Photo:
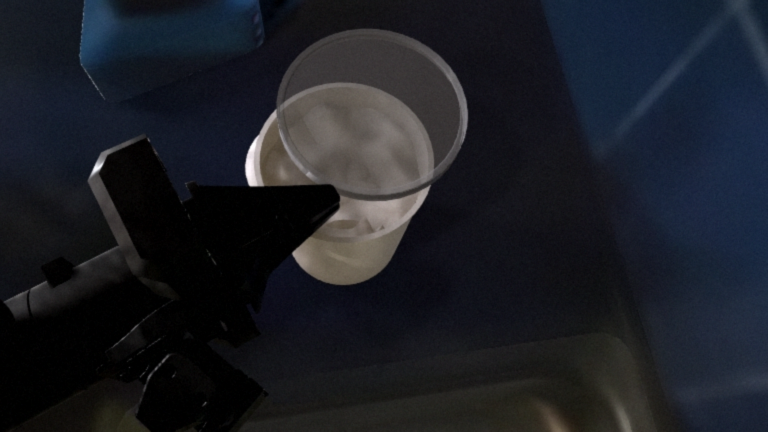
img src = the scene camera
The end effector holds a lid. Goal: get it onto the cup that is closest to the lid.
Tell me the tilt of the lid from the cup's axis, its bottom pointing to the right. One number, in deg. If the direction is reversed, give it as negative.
-1
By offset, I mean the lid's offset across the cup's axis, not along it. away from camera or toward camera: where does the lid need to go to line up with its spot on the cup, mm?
toward camera, 22.5 mm
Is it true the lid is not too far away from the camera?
No
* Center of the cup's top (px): (345, 158)
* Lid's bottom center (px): (372, 114)
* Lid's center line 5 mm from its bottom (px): (373, 110)
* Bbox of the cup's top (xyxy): [253, 82, 434, 243]
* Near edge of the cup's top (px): (338, 243)
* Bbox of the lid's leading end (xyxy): [277, 37, 464, 201]
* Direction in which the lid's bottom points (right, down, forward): [-0.09, 0.36, 0.93]
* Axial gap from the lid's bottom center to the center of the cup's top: 16.5 mm
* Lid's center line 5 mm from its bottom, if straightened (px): (372, 110)
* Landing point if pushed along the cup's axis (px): (371, 128)
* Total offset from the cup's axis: 27.2 mm
